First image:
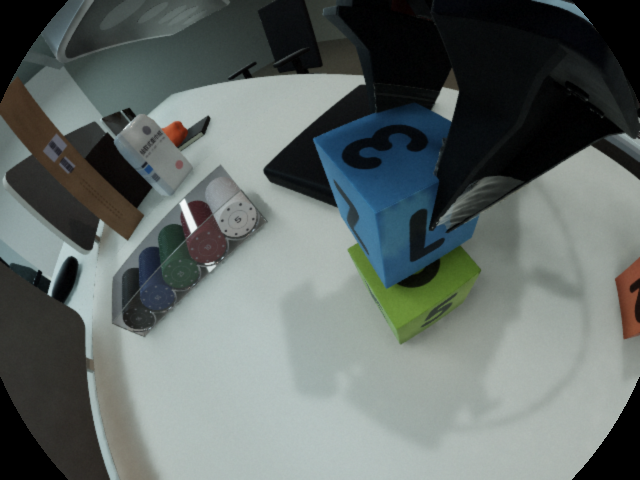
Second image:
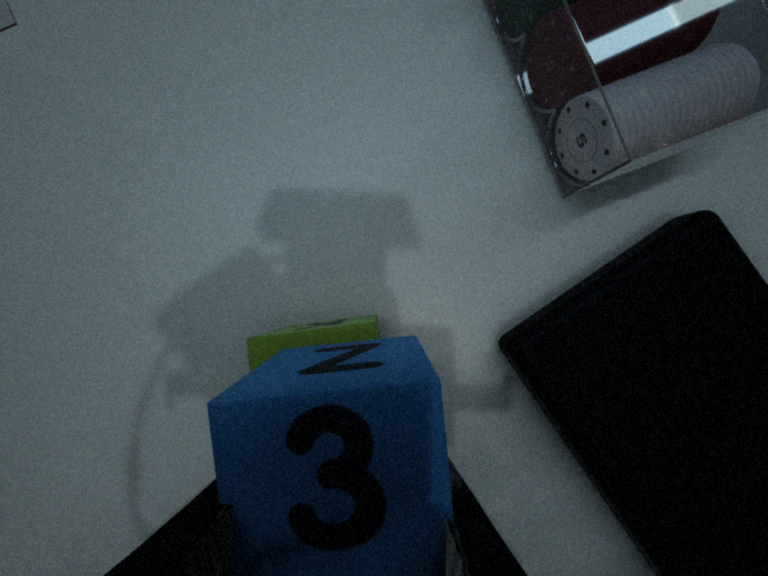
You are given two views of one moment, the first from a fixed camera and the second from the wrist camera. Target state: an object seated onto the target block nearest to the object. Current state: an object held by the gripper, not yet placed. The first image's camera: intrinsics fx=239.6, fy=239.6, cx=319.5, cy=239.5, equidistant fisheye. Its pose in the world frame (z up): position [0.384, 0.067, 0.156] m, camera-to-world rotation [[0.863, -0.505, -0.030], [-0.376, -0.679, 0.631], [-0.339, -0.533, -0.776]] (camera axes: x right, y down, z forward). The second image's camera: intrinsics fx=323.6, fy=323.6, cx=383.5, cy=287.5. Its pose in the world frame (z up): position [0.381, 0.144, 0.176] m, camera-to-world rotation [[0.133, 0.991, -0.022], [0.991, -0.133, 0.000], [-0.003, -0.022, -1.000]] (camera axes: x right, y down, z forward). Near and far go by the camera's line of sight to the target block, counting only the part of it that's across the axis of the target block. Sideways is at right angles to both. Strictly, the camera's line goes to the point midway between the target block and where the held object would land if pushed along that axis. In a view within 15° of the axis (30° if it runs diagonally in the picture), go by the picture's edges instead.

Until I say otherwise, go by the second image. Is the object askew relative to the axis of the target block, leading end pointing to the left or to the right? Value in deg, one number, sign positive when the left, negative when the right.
2

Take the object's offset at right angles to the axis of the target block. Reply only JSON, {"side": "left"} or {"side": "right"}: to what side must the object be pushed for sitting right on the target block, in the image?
{"side": "left"}

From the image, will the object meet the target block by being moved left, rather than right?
Yes

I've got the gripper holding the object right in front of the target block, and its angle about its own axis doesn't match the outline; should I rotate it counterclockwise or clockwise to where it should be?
Rotate it 2° counterclockwise.

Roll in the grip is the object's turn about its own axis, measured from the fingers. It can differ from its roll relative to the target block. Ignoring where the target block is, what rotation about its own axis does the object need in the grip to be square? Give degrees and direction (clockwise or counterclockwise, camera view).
9° clockwise

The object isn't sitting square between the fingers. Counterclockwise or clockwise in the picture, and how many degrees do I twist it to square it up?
Clockwise, 9°

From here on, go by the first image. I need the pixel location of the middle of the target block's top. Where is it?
[412, 259]

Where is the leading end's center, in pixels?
[404, 226]

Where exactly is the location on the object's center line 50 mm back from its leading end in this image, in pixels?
[399, 140]

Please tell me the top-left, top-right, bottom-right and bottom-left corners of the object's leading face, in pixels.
[340, 216], [415, 179], [472, 237], [386, 289]

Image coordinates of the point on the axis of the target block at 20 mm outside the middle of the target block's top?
[411, 236]

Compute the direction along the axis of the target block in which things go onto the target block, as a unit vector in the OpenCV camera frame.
[0.34, 0.53, 0.78]

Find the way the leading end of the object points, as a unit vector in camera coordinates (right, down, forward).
[0.29, 0.56, 0.78]

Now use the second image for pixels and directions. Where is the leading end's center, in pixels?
[356, 408]

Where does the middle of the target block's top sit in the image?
[317, 393]

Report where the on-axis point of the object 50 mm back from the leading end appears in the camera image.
[336, 505]

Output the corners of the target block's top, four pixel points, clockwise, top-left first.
[244, 338], [374, 320], [391, 449], [260, 466]

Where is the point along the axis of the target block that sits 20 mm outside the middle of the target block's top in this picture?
[305, 412]

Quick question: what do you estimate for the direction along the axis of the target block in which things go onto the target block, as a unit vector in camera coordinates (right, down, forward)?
[0.00, 0.02, 1.00]

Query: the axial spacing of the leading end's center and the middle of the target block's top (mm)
6.2 mm

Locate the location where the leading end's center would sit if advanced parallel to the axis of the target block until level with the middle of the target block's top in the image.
[357, 403]

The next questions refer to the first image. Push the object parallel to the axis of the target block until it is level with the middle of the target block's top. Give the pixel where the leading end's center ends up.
[405, 233]
